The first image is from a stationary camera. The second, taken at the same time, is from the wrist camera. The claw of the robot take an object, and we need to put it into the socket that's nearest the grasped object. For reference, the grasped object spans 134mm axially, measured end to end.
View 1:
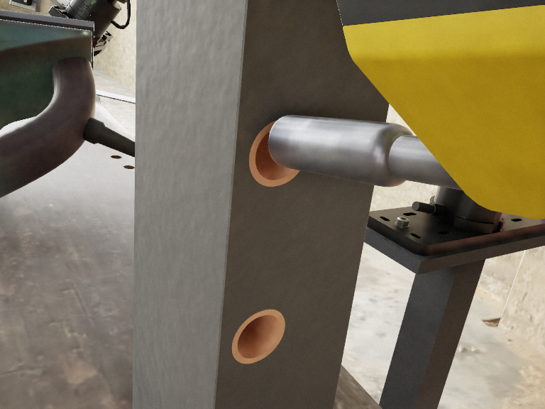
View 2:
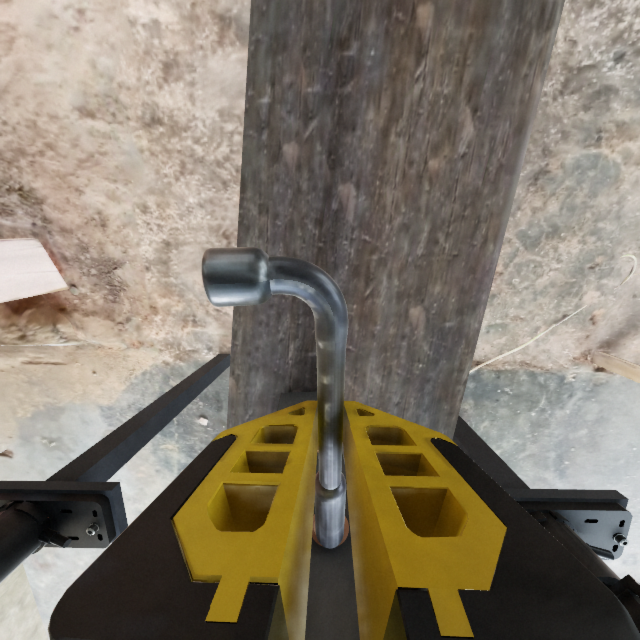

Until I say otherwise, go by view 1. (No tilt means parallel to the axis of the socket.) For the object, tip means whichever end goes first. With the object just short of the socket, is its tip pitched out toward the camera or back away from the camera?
Back away from the camera

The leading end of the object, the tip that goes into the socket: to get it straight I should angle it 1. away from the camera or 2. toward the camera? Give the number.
2

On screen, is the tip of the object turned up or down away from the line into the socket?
down

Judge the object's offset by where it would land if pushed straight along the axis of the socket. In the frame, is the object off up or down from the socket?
up

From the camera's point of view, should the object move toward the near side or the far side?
Toward the far side.

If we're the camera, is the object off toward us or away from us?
toward us
